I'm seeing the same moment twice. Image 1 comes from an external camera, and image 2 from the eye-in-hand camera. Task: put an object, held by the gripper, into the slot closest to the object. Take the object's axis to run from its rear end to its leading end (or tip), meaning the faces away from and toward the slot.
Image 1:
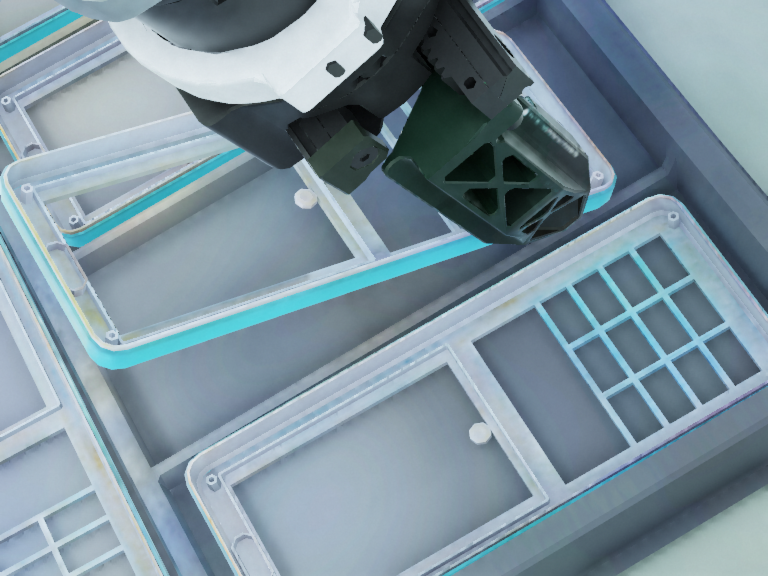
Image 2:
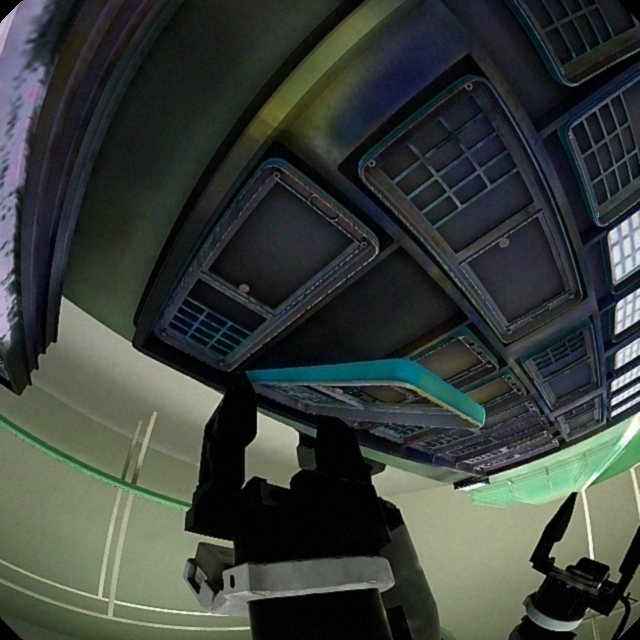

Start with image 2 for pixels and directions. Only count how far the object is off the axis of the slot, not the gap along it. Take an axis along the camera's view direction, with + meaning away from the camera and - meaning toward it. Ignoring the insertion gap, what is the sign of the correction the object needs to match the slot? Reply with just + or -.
+
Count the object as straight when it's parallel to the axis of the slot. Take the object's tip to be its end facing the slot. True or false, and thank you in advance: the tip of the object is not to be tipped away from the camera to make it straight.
False
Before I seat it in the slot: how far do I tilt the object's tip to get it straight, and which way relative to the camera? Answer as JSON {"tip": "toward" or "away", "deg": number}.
{"tip": "away", "deg": 17.0}
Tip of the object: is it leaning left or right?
Right.
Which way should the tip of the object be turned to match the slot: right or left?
Left
